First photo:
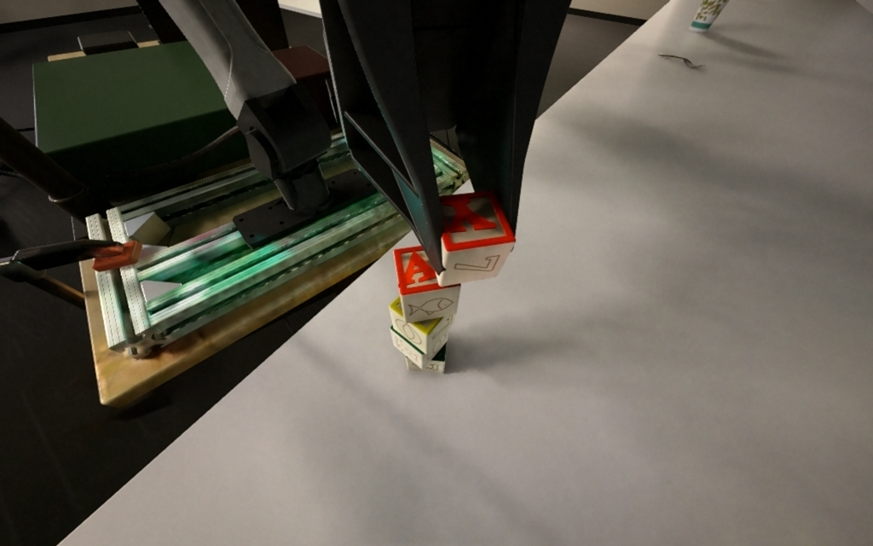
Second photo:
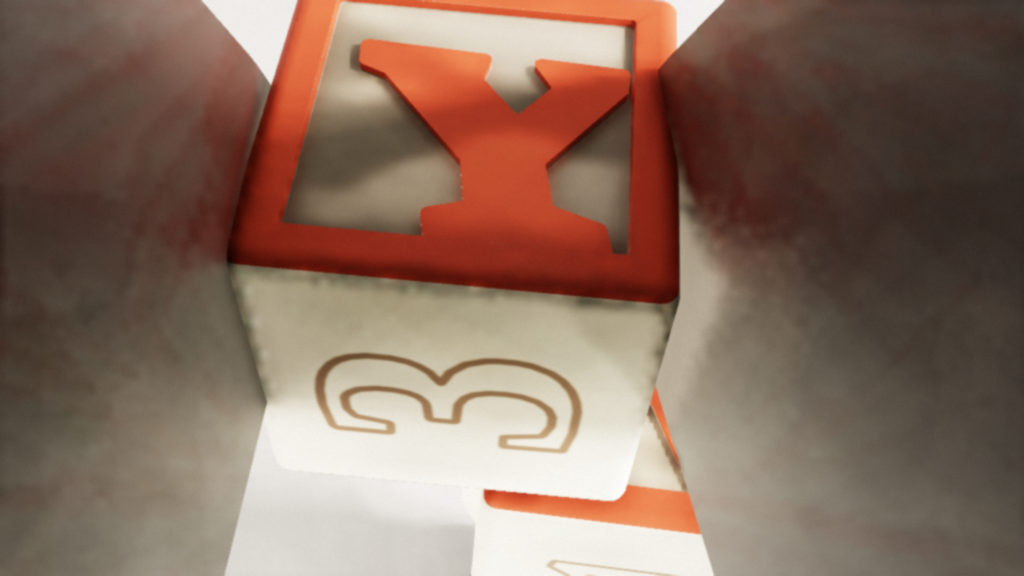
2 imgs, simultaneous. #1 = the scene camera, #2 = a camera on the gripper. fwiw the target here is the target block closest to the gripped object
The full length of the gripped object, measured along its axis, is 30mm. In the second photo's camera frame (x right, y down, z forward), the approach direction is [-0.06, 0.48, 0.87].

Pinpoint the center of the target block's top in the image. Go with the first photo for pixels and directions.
x=425, y=265

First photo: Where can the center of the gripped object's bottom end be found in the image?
x=460, y=257

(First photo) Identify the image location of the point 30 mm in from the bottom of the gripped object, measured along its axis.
x=471, y=217

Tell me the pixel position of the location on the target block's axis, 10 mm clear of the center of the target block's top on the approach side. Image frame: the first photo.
x=425, y=253

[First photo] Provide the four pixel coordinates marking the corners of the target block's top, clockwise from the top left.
x=392, y=248, x=447, y=240, x=462, y=285, x=399, y=295

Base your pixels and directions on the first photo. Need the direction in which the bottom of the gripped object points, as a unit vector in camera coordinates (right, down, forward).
[-0.08, 0.51, 0.86]

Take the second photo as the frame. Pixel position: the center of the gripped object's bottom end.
x=467, y=344

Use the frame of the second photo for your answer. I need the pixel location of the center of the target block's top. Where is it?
x=659, y=374

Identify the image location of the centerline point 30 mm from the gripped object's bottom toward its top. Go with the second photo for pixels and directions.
x=471, y=115

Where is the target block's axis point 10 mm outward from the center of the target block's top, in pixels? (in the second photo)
x=679, y=327

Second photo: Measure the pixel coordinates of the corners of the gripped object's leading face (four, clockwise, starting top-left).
x=336, y=207, x=630, y=235, x=623, y=508, x=274, y=474

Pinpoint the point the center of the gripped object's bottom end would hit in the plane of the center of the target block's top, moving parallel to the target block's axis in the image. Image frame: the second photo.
x=466, y=354

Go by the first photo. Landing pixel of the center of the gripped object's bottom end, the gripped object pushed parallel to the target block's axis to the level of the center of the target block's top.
x=460, y=260

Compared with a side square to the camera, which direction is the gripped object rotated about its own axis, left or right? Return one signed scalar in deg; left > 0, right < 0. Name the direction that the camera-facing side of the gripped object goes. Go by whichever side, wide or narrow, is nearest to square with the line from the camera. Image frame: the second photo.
5

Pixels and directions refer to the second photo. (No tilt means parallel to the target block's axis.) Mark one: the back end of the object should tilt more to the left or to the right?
right

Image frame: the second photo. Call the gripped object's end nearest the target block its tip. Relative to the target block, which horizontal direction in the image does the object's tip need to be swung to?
Left

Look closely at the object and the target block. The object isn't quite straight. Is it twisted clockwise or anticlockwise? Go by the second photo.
anticlockwise

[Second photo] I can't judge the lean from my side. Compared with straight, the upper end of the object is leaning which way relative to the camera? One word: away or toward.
away

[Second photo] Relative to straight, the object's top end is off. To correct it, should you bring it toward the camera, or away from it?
toward

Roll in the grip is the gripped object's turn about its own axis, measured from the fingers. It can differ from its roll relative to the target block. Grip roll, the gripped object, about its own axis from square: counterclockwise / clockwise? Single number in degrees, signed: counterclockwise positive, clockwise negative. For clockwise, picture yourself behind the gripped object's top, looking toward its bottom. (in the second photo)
-7

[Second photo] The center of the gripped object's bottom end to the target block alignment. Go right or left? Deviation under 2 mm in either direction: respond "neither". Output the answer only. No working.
right

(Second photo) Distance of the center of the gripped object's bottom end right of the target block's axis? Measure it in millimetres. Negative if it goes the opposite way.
-18.2
